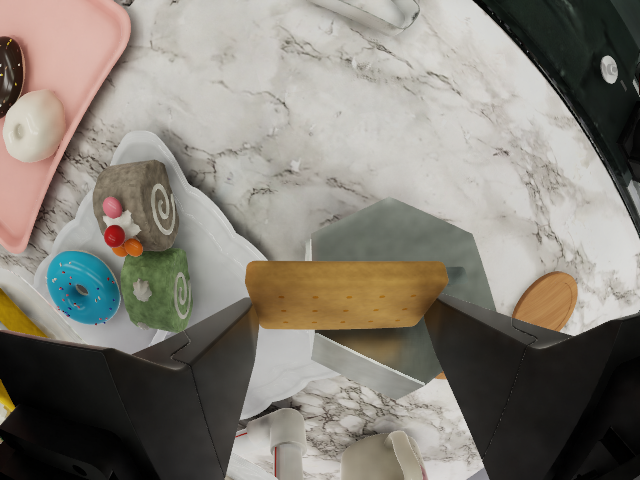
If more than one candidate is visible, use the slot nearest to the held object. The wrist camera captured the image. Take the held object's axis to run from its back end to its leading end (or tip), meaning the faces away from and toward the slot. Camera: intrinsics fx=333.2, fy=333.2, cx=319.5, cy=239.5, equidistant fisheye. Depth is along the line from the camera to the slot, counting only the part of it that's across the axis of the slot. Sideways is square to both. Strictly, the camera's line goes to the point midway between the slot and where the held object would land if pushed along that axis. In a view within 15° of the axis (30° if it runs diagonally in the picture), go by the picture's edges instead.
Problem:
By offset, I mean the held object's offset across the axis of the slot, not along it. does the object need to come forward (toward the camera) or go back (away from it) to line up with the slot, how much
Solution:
back, 35.1 mm
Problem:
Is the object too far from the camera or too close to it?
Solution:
Too close to the camera, by 35.1 mm.
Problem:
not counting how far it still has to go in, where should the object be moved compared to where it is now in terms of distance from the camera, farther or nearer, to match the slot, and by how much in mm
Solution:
farther, 35.1 mm
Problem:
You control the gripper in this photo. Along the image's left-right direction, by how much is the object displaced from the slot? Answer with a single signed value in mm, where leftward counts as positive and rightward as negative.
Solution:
+16.3 mm
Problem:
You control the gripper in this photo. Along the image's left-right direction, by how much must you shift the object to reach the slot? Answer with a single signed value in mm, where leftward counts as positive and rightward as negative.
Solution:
-16.3 mm
